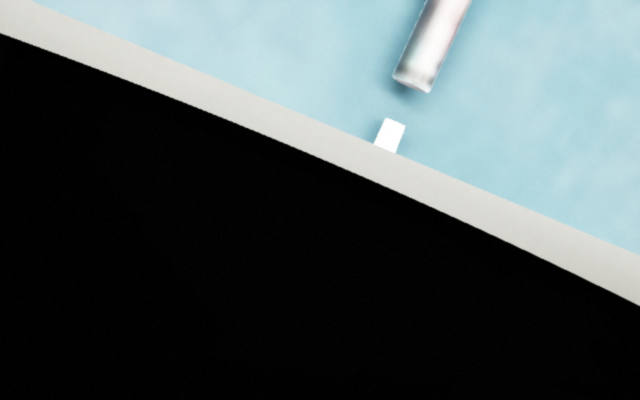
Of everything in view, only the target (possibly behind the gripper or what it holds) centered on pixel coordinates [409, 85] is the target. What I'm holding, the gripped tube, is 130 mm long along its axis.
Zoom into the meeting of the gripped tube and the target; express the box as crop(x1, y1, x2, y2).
crop(370, 60, 470, 160)
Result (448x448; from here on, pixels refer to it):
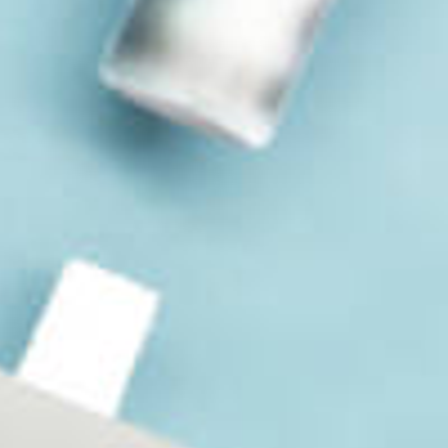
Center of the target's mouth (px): (179, 114)
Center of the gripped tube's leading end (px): (114, 278)
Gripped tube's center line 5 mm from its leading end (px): (82, 353)
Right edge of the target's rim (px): (249, 145)
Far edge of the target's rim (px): (176, 120)
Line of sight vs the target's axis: 85.1 degrees
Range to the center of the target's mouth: 18.3 cm
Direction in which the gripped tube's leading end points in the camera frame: [0.38, -0.92, -0.09]
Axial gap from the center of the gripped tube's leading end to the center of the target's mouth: 10.5 mm
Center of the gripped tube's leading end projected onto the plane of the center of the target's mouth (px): (186, 121)
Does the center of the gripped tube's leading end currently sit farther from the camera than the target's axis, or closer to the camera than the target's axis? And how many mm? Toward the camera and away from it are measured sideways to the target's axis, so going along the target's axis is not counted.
Can't tell exactly from this view: somewhere between 4.0 mm closer and 9.0 mm farther. I'd look again from closer, or from another side.
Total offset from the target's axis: 2.6 mm
